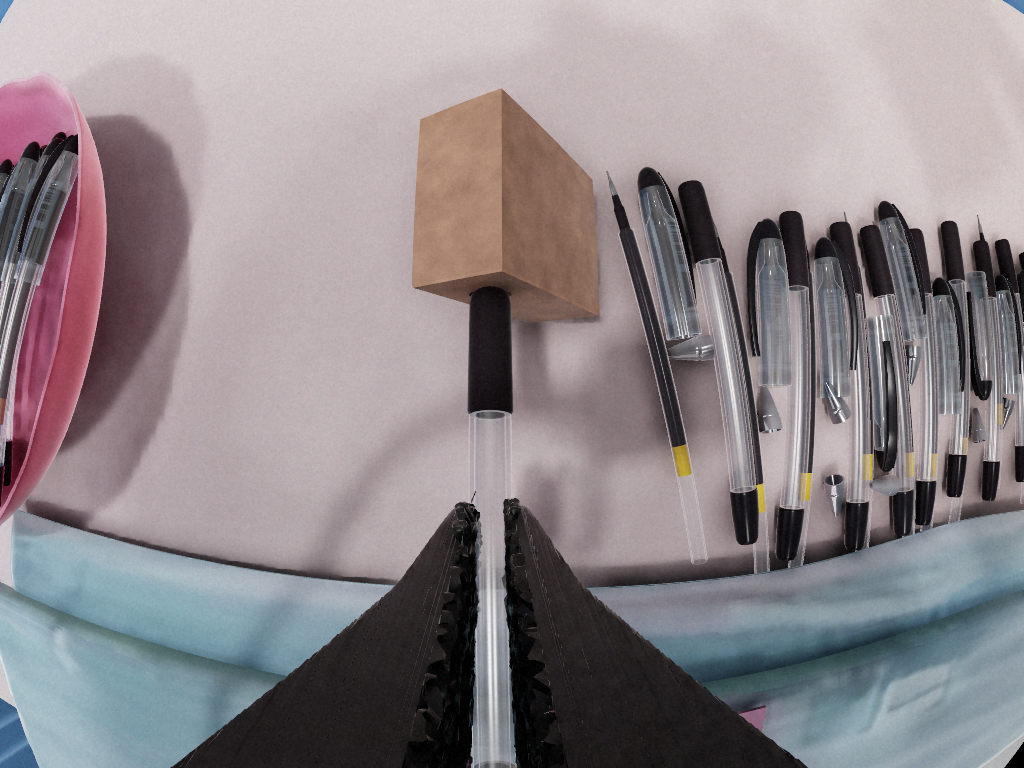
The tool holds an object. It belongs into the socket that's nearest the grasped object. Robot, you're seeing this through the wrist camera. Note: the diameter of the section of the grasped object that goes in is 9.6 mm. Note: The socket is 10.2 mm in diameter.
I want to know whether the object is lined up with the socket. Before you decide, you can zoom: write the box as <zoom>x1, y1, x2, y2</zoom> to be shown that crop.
<zoom>390, 250, 590, 450</zoom>
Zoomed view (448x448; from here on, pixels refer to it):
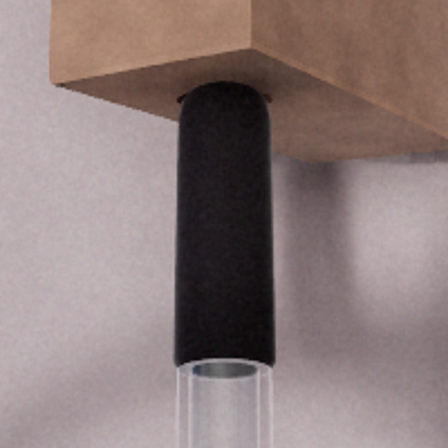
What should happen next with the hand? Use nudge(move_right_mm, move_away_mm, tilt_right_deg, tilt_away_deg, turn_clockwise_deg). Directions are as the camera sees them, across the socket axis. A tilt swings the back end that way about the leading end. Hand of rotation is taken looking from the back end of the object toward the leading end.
nudge(0.0, 4.9, 0, 14, 0)
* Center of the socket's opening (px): (224, 100)
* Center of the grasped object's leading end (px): (224, 99)
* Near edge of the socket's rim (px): (224, 88)
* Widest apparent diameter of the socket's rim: 95 px
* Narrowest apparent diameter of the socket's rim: 22 px
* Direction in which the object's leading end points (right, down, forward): [-0.01, -0.95, 0.30]
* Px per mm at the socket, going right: 9.3
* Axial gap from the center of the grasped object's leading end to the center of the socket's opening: 1.1 mm
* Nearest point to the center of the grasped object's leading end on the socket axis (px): (224, 109)
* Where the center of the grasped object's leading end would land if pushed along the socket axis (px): (224, 89)
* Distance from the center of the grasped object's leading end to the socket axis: 4.9 mm
